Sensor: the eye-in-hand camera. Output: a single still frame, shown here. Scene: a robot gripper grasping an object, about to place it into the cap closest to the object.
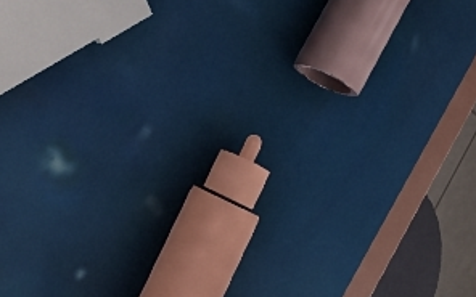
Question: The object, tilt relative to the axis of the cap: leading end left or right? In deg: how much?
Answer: left, 3°
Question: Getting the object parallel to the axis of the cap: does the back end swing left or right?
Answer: left
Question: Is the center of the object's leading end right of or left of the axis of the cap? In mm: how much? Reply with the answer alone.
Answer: left, 5.6 mm
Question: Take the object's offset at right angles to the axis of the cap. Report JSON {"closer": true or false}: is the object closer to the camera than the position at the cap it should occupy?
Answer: {"closer": true}
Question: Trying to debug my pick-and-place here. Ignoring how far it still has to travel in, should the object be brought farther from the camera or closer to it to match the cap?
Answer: Farther
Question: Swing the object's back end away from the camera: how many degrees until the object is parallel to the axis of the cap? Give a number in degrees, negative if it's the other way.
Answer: 4
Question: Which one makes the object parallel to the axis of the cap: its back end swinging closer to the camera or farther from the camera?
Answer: farther
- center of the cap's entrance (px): (324, 80)
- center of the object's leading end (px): (256, 135)
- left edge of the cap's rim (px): (299, 67)
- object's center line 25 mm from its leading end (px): (192, 271)
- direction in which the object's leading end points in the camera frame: [0.44, -0.89, 0.09]
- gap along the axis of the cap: 14.5 mm
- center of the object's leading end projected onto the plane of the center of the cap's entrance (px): (297, 60)
